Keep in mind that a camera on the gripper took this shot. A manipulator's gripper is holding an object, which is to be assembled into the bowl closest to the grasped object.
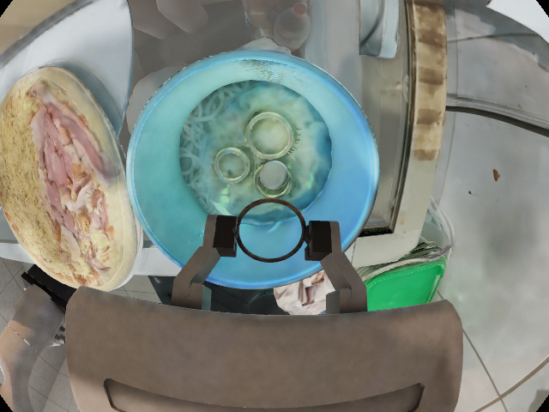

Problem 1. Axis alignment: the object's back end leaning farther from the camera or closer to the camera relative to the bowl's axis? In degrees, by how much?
closer, 6.8°
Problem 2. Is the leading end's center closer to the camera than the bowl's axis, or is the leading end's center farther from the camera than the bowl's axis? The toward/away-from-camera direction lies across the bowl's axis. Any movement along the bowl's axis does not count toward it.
farther
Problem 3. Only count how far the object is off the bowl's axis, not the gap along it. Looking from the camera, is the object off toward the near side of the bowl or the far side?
Far side
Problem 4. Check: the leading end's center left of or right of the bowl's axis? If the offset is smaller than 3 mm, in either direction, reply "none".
right
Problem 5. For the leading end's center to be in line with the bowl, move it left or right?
left
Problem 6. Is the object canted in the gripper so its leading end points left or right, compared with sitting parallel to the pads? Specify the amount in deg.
Unclear from this view: somewhere between 20.0° left and 29.0° right. I'd look again from closer, or from another side.
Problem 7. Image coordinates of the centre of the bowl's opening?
(248, 193)
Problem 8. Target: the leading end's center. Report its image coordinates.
(270, 231)
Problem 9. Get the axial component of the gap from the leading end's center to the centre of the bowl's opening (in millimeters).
21.3 mm
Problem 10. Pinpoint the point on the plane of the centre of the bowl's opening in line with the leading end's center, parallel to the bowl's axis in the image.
(269, 212)
